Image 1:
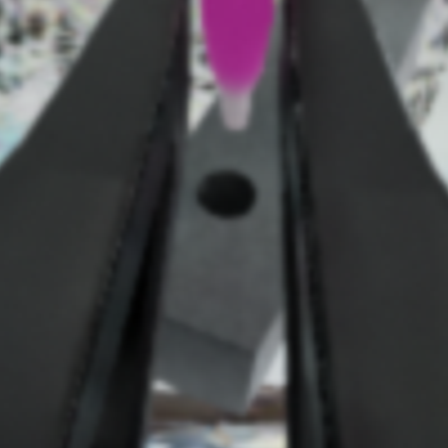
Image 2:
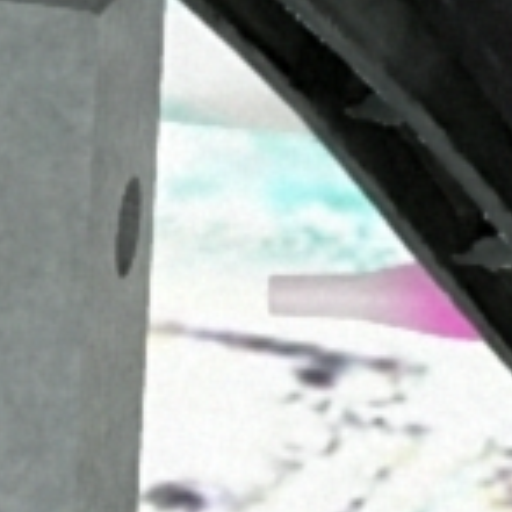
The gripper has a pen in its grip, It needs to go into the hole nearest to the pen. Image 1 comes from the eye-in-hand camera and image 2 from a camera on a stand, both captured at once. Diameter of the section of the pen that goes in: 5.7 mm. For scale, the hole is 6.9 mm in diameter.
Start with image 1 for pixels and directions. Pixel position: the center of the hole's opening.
(226, 194)
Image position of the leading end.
(235, 119)
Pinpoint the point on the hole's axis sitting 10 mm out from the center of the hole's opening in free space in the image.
(231, 147)
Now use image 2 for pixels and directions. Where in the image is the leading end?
(271, 295)
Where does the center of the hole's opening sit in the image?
(128, 227)
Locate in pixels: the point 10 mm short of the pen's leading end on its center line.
(416, 296)
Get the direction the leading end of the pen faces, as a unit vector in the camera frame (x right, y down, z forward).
[-0.99, 0.00, 0.15]
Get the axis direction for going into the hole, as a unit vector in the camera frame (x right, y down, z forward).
[-0.99, -0.12, 0.11]
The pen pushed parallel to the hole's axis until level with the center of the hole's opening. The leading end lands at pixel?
(130, 277)
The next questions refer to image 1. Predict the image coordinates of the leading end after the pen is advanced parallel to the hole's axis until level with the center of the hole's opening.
(230, 165)
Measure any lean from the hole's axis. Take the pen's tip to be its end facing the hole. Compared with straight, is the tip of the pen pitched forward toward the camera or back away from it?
The tip is pitched back away from the camera.
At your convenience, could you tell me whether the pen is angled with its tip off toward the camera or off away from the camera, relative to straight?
Away
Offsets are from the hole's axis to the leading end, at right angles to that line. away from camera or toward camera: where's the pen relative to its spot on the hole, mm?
away from camera, 4.3 mm
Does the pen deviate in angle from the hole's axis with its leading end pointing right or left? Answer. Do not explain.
right
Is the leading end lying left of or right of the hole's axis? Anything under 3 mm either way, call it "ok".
ok
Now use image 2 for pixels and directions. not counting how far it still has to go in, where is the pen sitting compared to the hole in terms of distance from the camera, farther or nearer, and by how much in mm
farther, 2.8 mm
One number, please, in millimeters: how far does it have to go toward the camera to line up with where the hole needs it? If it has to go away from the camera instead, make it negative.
+2.8 mm
